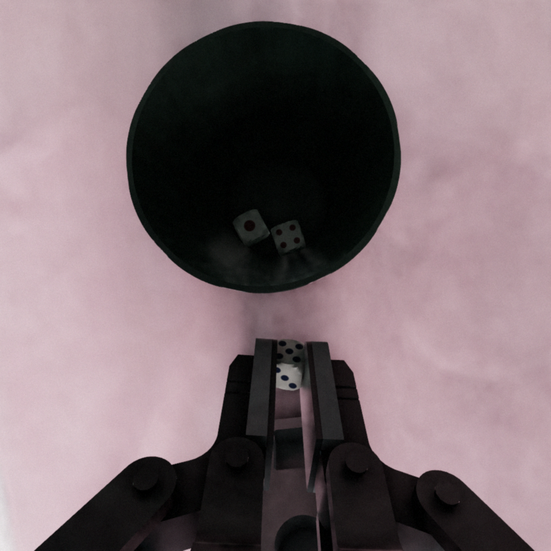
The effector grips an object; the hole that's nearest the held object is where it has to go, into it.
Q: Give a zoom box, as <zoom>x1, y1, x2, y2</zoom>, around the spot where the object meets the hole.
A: <zoom>230, 300, 450, 520</zoom>
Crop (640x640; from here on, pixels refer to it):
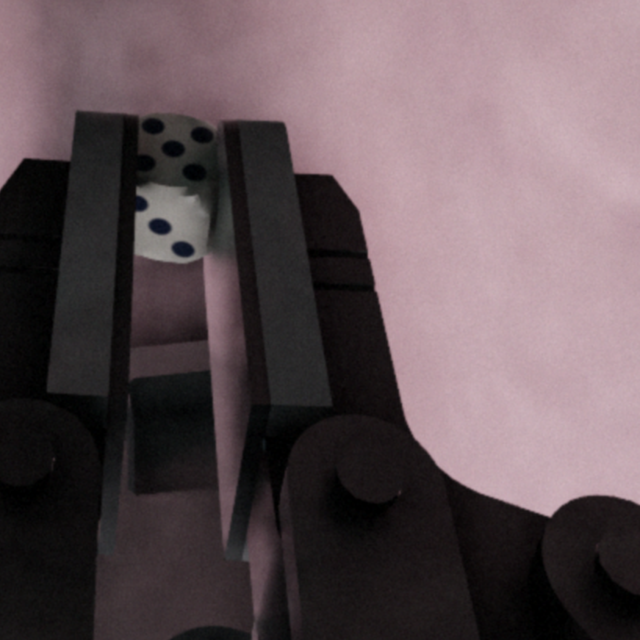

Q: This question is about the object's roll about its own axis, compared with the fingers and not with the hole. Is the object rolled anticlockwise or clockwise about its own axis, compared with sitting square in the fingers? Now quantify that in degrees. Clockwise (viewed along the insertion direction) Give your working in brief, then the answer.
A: Across its leading end, its midline runs from [114, 213] to [216, 232]
Square in the fingers, that would run from [113, 220] to [216, 225]
So it's rolled about 10° clockwise
=> clockwise, 10 deg

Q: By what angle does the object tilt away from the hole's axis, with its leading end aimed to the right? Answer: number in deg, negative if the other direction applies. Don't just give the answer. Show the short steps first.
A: Leading end at [165, 222]
10 mm back along its center line: [172, 159]
If it were straight, that would be at [153, 155]
The difference has a component of 17.2 px to the right
At about 9.26 px/mm, that's 17.2 / 9.26 = 1.9 mm
Its rear end leans asin(1.9 / 10) = 11° that way, so its leading end points to the left
=> -11

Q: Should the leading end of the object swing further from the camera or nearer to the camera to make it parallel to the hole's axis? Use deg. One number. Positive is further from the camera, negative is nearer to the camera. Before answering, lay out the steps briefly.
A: Leading end at [165, 222]
10 mm back along its center line: [172, 159]
If it were straight, that would be at [153, 155]
The difference has a component of 5.8 px nearer to the camera
At about 6.19 px/mm, that's 5.8 / 6.19 = 0.9 mm
Its rear end leans asin(0.9 / 10) = 5° that way, so its leading end points further from the camera
=> -5

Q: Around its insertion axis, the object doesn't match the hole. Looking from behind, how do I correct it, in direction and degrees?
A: Counter-clockwise by 12°

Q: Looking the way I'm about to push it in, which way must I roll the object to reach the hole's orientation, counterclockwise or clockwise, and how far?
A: Counterclockwise, 12°.

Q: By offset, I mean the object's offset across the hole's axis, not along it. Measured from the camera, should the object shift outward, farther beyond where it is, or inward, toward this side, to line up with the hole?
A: Inward

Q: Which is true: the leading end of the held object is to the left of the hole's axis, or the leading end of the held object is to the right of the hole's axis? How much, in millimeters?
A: right, 0.6 mm

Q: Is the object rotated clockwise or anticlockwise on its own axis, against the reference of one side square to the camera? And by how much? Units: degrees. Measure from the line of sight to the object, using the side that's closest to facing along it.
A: clockwise, 5 deg
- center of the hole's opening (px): [194, 427]
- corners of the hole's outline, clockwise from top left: [126, 378], [255, 365], [269, 482], [127, 496]
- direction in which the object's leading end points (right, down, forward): [-0.06, 0.82, 0.57]
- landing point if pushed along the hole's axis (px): [197, 415]
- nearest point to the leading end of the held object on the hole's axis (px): [161, 234]
